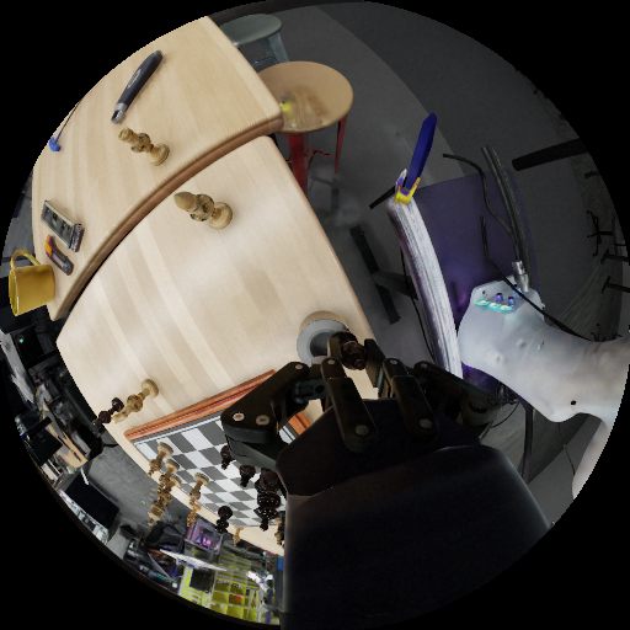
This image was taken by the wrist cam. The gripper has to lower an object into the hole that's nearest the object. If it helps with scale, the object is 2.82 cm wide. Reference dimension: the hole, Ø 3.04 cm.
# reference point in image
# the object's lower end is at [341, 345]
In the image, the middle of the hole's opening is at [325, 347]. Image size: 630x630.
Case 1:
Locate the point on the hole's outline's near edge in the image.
[321, 332]

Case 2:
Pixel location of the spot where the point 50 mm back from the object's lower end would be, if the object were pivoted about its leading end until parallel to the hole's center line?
[351, 371]

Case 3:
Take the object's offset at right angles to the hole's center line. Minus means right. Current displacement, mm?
-15.2 mm

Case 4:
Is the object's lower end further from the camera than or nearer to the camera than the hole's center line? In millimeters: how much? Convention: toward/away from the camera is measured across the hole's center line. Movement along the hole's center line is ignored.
Nearer, 0.3 mm

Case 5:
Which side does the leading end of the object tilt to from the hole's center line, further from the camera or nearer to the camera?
Further

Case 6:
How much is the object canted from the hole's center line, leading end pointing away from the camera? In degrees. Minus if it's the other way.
10

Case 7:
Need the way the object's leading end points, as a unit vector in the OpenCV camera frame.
[-0.06, -0.05, 1.00]

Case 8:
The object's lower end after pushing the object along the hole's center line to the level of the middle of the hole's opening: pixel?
[340, 342]

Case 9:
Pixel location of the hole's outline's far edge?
[329, 361]

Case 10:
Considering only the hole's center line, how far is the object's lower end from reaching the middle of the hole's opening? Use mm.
Unclear from this far: roughly 0 to 14 mm. A closer look would settle it.

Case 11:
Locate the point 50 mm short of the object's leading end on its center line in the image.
[354, 358]

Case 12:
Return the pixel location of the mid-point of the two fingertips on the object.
[350, 349]

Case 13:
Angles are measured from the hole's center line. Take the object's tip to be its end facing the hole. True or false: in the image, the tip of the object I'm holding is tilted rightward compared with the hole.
False

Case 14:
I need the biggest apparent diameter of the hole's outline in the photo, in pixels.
32 px

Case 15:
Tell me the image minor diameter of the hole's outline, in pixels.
29 px

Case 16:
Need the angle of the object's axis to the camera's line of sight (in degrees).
15 degrees
